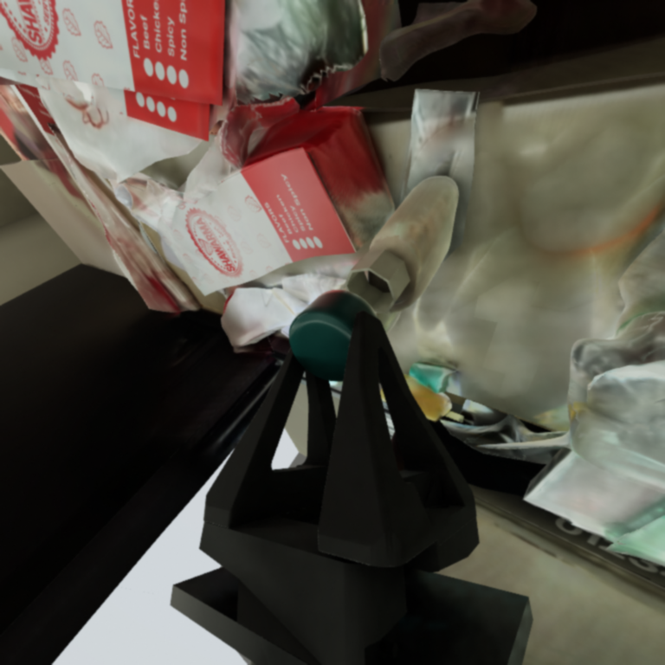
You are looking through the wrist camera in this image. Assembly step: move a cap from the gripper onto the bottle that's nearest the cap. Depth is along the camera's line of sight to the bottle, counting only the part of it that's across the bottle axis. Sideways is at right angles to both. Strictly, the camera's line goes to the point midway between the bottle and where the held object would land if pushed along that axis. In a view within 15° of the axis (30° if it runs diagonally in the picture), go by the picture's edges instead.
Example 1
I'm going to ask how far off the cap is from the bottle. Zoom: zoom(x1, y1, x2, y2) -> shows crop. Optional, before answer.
zoom(250, 240, 420, 410)
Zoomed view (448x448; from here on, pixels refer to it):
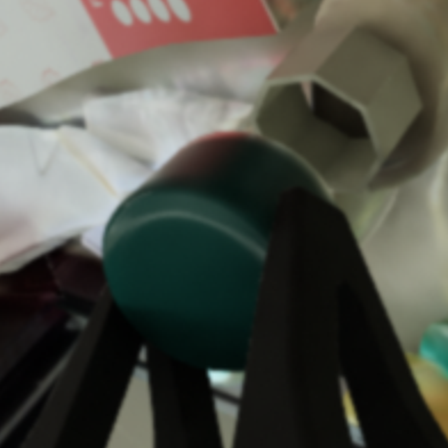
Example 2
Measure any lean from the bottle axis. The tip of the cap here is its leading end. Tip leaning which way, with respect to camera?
Away from the camera.
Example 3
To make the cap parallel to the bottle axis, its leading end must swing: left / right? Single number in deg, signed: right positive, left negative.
0.6
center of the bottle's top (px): [313, 138]
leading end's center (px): [246, 222]
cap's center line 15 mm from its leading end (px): [212, 266]
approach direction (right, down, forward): [0.53, -0.65, 0.55]
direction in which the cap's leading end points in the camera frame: [0.41, -0.50, 0.76]
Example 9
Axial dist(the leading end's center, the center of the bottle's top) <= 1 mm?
no
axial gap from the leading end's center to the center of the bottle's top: 26 mm
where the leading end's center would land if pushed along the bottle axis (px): [314, 139]
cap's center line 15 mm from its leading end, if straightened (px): [201, 278]
